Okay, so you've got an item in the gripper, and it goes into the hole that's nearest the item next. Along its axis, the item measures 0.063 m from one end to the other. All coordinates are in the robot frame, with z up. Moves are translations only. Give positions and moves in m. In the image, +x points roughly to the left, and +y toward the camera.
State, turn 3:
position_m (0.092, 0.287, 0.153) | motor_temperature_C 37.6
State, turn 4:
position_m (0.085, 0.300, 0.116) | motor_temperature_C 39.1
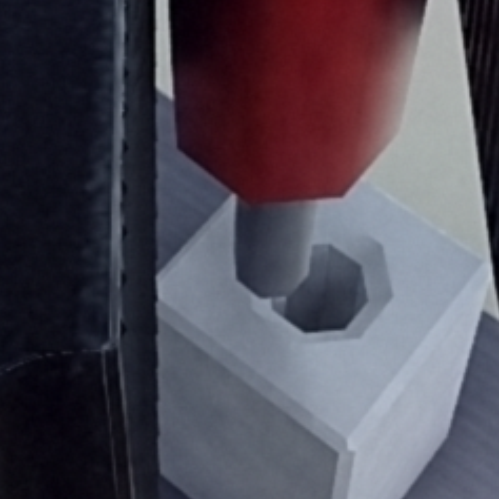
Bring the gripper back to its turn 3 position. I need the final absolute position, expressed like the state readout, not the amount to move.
(0.092, 0.287, 0.153)
